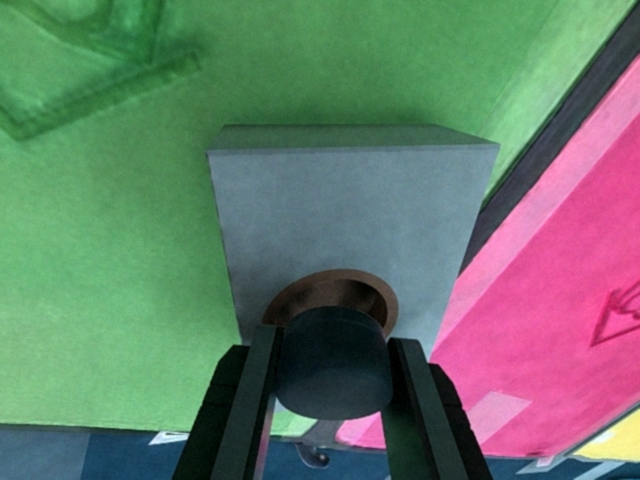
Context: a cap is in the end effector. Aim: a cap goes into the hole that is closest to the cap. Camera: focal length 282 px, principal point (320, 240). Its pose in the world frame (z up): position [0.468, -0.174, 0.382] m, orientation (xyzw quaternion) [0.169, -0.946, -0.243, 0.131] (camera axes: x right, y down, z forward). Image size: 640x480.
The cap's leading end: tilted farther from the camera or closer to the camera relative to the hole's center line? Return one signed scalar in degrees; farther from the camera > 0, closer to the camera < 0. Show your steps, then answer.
If it were straight, the cap would be seen about 51° from end-on
It's seen about 57° from end-on
Its rear end leans 57 - 51 = 6° farther from the camera, so its leading end points closer to the camera
So: -6

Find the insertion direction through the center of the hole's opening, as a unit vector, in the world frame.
[0.00, 0.00, -1.00]

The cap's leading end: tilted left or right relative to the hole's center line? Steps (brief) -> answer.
Leading end at (333, 336)
10 mm back along its center line: (333, 369)
If it were straight, that would be at (341, 366)
The difference has a component of 7.9 px left
At about 3.79 px/mm, that's 7.9 / 3.79 = 2.1 mm
Its rear end leans asin(2.1 / 10) = 12° that way, so its leading end points right
So: right

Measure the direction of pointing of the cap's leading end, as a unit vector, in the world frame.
[-0.12, -0.19, -0.97]

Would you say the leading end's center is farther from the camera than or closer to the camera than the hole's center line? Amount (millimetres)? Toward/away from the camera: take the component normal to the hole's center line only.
0.3 mm farther

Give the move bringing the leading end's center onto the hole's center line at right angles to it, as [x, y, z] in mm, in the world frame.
[-0.3, -0.5, 0.0]

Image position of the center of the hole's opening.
(332, 324)

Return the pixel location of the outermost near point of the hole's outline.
(320, 281)

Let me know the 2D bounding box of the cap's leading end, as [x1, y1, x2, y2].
[283, 304, 383, 361]

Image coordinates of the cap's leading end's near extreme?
(323, 304)

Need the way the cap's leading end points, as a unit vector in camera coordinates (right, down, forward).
[0.02, -0.62, 0.78]

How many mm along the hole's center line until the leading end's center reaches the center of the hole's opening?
3.9 mm

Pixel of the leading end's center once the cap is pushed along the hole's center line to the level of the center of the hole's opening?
(330, 325)

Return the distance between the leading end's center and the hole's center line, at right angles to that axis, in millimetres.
0.6
